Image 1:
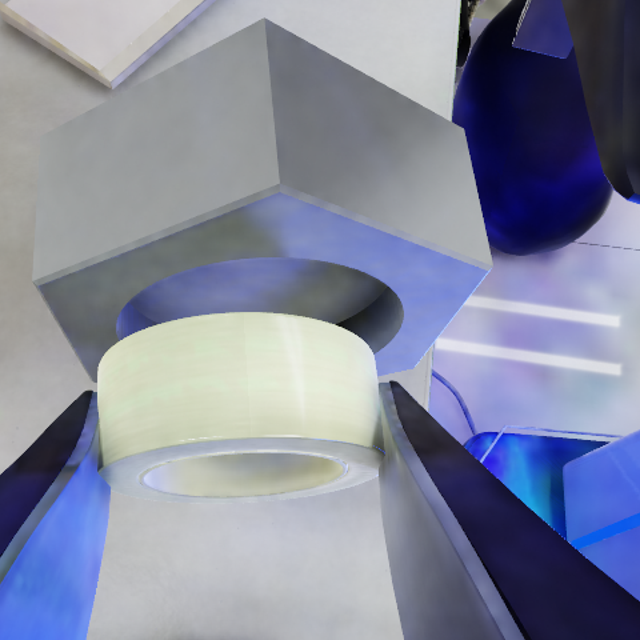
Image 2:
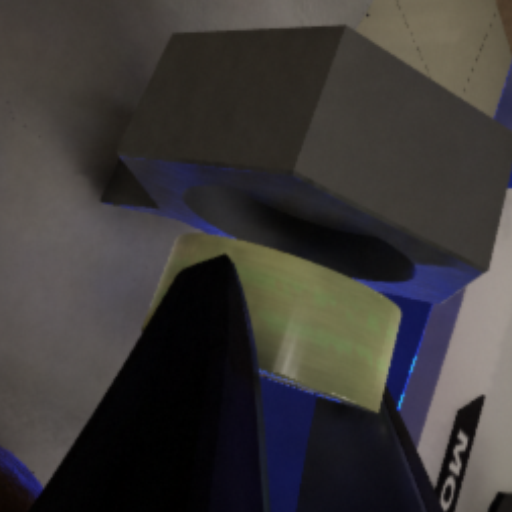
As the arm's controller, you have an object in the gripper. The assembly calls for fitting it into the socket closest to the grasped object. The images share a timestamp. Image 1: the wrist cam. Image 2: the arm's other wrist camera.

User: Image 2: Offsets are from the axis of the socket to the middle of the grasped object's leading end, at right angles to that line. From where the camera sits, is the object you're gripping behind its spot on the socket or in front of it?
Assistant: In front

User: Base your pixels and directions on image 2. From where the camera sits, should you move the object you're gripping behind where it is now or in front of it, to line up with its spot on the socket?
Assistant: Behind

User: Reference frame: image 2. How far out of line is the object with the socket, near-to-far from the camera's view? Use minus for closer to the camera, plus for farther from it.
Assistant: -6 mm

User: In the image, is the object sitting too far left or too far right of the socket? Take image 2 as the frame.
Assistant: Right

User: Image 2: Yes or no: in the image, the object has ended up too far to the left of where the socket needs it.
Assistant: No
